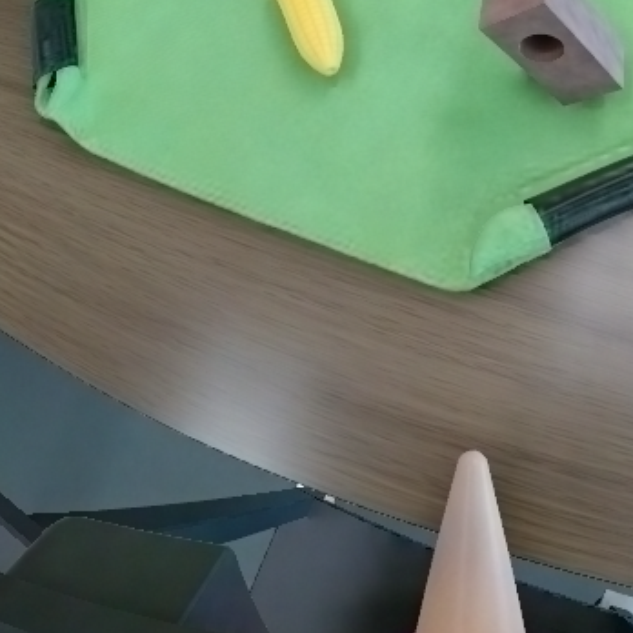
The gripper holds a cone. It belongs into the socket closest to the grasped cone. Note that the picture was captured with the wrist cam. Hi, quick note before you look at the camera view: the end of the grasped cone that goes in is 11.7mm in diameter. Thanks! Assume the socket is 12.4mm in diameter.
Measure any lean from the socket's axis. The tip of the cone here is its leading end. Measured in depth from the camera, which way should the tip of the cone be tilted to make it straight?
Away from the camera

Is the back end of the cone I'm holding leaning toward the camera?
No.

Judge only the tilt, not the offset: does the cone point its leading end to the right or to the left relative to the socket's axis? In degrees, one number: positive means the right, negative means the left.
-4

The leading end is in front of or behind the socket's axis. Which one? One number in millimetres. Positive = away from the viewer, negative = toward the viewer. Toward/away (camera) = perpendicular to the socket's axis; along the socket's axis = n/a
-0.5
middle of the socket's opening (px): (541, 48)
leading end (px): (472, 450)
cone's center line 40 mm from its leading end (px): (469, 613)
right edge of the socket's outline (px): (564, 50)
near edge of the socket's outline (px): (543, 34)
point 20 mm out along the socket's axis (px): (537, 109)
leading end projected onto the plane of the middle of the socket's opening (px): (512, 44)
